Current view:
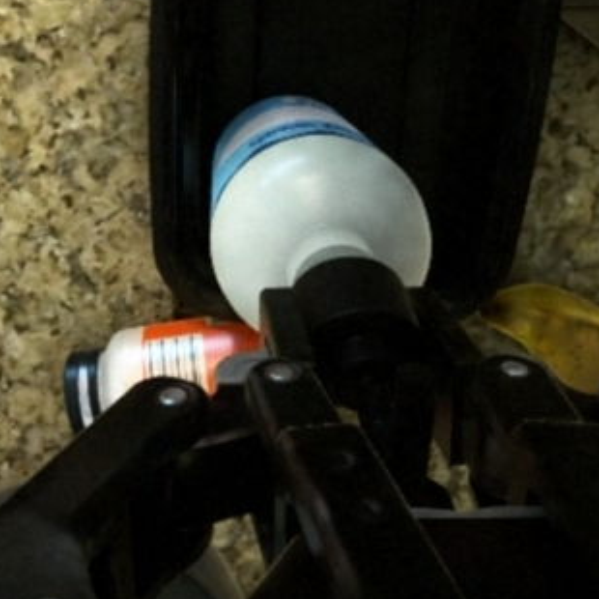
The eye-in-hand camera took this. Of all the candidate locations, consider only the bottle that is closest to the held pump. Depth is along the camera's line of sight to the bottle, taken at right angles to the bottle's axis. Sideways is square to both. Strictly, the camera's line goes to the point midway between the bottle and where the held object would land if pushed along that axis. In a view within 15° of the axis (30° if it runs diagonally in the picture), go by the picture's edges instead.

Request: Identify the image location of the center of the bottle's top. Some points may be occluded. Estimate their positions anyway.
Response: (339, 289)
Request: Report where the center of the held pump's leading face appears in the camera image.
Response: (345, 303)
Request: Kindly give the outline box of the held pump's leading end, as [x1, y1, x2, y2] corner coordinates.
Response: [285, 254, 405, 348]
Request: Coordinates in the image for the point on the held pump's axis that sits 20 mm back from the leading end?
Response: (363, 366)
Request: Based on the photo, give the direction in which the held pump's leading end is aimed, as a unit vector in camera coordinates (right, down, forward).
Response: [-0.01, -0.48, 0.88]
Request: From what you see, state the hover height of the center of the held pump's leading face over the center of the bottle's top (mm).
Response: 17.2
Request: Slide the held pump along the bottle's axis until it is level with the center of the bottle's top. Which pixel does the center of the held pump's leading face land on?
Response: (333, 276)
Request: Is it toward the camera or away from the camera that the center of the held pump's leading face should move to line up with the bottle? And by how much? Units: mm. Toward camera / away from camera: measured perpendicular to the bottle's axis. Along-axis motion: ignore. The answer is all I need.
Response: 3.9 mm away
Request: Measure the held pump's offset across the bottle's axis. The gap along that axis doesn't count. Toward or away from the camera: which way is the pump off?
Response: Toward the camera
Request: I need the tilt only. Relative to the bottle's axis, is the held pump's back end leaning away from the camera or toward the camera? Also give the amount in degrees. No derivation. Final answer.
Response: 16° away
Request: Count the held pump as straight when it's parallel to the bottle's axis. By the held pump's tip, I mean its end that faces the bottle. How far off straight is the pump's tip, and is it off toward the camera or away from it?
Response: 16°, toward the camera
